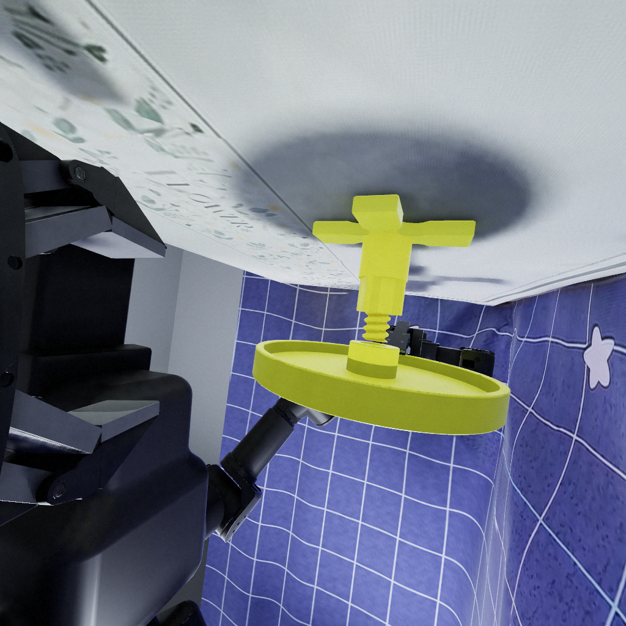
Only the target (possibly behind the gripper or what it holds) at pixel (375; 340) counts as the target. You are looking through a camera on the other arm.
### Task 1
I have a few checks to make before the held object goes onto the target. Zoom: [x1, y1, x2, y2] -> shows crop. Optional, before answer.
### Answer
[320, 310, 420, 410]
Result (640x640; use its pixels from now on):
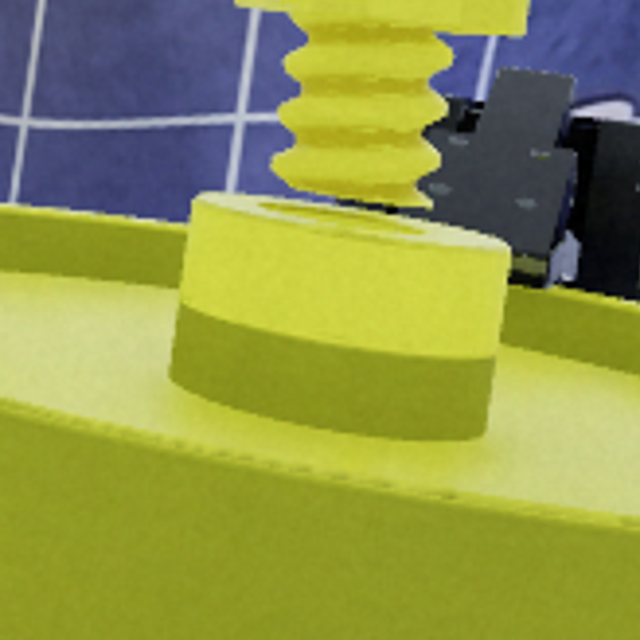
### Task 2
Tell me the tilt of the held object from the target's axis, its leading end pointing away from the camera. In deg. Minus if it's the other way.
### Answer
0
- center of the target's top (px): [357, 195]
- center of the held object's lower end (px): [350, 218]
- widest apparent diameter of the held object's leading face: 322 px
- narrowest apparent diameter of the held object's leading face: 24 px
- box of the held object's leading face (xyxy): [193, 192, 512, 248]
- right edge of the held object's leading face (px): [512, 244]
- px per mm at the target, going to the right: 7.6
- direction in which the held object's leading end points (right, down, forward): [0.14, -0.99, 0.00]
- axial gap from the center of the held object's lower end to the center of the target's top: 2.8 mm
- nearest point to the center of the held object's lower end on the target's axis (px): [354, 215]
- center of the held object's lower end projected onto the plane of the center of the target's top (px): [352, 197]
